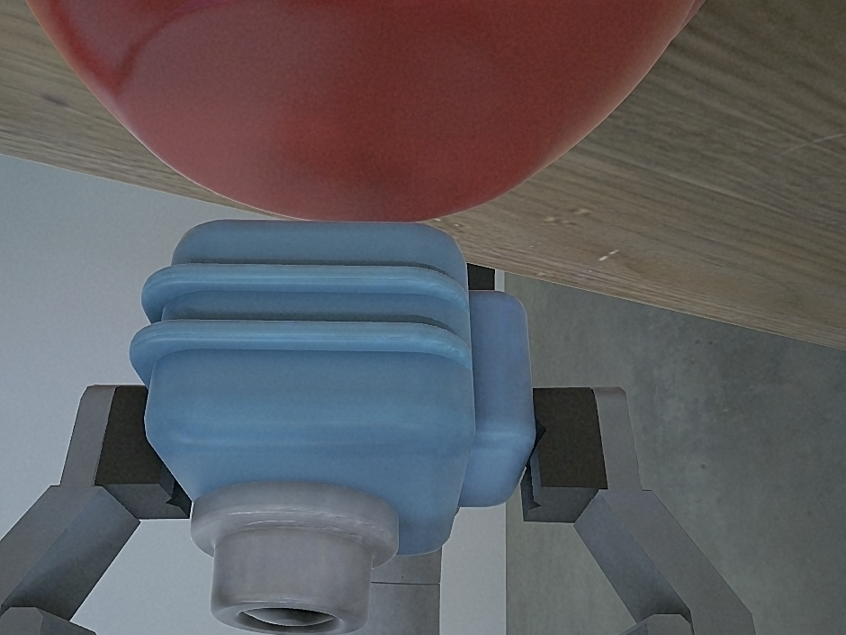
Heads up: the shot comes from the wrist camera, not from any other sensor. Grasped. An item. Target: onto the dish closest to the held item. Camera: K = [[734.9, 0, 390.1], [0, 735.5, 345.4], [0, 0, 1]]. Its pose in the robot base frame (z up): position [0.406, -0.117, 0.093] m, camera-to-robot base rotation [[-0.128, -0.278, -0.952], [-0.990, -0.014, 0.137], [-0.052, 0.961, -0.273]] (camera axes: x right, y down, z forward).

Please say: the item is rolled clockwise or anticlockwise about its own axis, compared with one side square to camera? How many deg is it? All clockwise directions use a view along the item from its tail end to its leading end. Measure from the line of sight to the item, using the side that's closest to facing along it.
anticlockwise, 6 degrees
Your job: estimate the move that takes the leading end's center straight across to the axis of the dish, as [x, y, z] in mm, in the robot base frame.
[-7.5, 3.1, 0.0]
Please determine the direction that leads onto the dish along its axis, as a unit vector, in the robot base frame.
[0.00, 0.00, -1.00]
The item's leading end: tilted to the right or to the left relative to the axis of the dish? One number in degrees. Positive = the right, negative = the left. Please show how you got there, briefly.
Leading end at (332, 318)
50 mm back along its center line: (314, 604)
If it were straight, that would be at (309, 609)
The difference has a component of 3.6 px to the right
At about 6.43 px/mm, that's 3.6 / 6.43 = 0.6 mm
Its tail end leans asin(0.6 / 50) = 1° that way, so its leading end points to the left
Final answer: -1
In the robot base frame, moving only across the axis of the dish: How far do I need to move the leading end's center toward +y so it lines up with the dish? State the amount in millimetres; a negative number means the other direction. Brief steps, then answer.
Move to the right ≈ -1.3 mm, along [-0.23, -0.97, 0.00]
Move further from the camera ≈ 8.0 mm, along [-0.97, 0.23, 0.00]
y: -1.3 × -0.97 + 8.0 × 0.23 = 3.1 mm
Final answer: 3.1
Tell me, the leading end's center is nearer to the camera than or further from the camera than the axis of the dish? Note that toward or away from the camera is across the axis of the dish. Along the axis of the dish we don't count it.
nearer
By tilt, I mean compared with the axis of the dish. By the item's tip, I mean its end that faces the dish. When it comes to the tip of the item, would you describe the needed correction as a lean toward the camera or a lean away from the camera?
Toward
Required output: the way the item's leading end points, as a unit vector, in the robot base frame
[-0.24, 0.07, -0.97]
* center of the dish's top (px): (339, 138)
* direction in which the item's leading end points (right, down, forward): [0.01, -0.86, 0.50]
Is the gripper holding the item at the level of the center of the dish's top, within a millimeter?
no
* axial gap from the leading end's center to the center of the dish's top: 41.9 mm
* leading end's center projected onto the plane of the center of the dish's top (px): (347, 117)
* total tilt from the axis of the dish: 15 degrees
